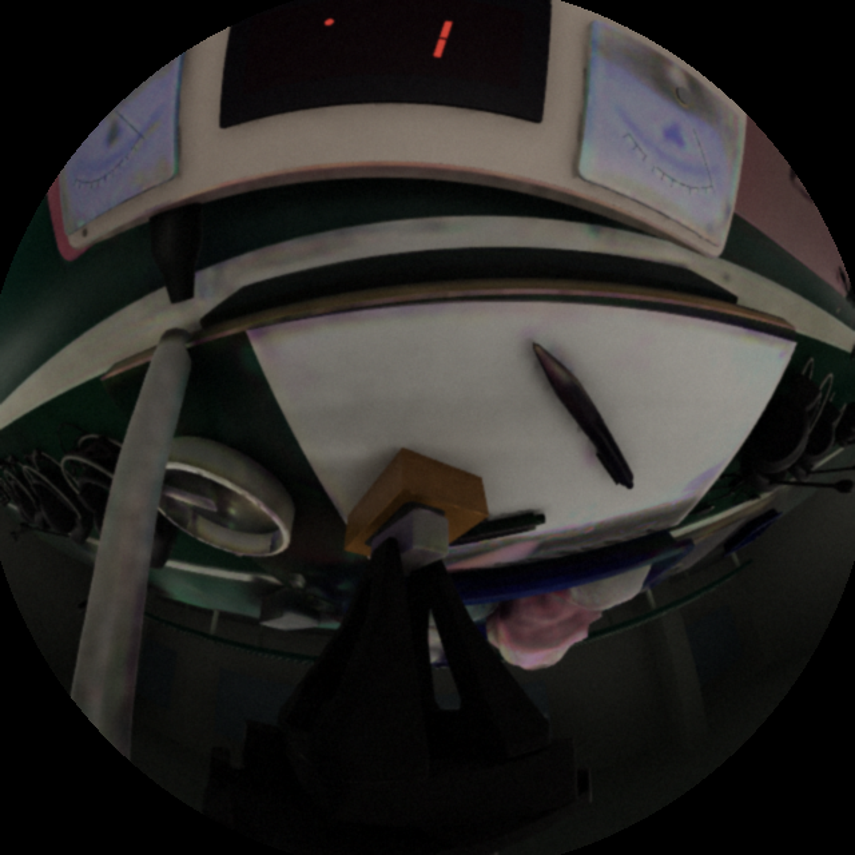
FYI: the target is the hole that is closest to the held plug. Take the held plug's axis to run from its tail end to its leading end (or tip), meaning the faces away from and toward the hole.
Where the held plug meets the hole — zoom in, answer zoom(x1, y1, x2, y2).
zoom(310, 420, 490, 600)
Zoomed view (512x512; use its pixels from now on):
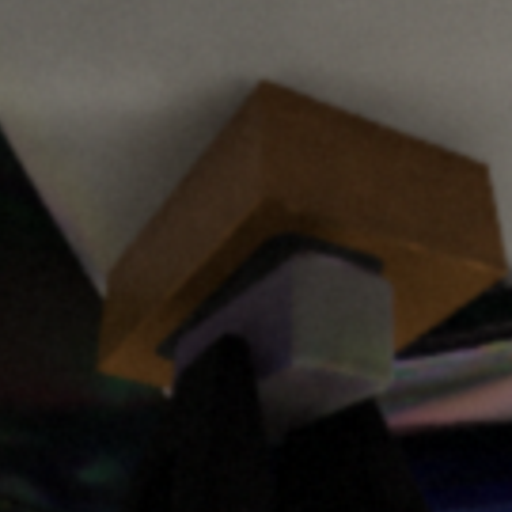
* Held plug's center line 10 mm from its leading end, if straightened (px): (276, 370)
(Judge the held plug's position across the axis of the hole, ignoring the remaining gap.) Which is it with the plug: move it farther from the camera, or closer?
Move it farther from the camera, 18 mm.
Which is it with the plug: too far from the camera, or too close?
Too close to the camera, 18 mm.
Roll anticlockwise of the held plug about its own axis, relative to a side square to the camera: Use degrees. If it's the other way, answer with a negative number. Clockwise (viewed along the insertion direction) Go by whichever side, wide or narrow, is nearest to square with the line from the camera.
-28
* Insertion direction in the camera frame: [-0.04, -0.68, 0.74]
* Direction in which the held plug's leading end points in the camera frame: [0.02, -0.74, 0.67]
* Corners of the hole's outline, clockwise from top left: (166, 348), (275, 244), (369, 271), (247, 368)
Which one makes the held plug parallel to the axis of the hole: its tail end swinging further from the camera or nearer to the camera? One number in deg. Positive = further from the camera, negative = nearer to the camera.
-5
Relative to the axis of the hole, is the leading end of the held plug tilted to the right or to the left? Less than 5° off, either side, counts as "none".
none
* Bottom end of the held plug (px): (275, 305)
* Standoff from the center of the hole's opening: 8 mm
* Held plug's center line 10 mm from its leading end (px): (271, 372)
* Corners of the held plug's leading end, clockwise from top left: (175, 332), (299, 241), (395, 269), (257, 353)
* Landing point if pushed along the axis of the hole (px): (275, 255)
